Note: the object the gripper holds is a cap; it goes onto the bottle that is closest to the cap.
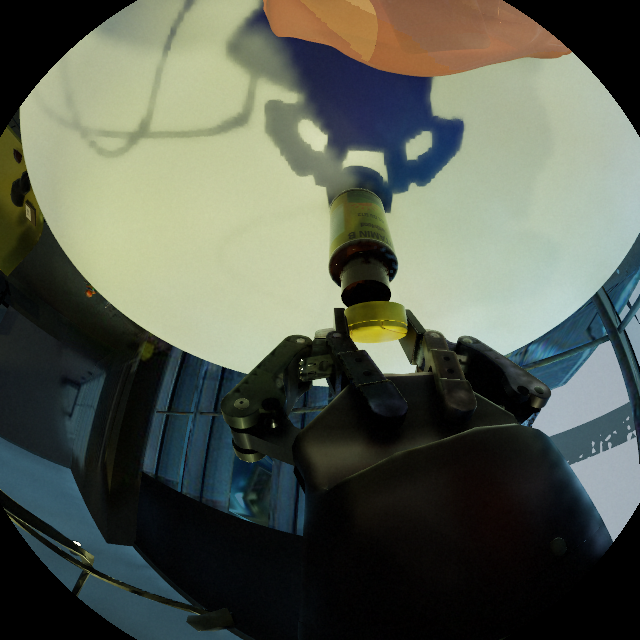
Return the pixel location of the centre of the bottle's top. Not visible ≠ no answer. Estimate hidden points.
(366, 296)
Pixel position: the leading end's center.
(374, 311)
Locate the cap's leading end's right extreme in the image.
(405, 309)
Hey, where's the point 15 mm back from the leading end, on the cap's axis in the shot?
(376, 334)
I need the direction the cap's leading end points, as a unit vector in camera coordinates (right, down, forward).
[0.00, -0.96, 0.27]
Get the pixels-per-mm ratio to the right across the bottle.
1.6
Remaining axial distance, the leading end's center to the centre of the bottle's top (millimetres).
7.7 mm
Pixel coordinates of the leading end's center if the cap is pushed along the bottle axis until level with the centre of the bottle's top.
(373, 302)
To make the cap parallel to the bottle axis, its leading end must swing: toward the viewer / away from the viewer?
Away
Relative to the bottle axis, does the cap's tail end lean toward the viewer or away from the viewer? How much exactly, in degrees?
Away, 18 degrees
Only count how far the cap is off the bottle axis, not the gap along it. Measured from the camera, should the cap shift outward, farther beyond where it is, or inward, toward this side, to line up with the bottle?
Inward
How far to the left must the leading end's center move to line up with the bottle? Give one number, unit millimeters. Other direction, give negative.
4.4
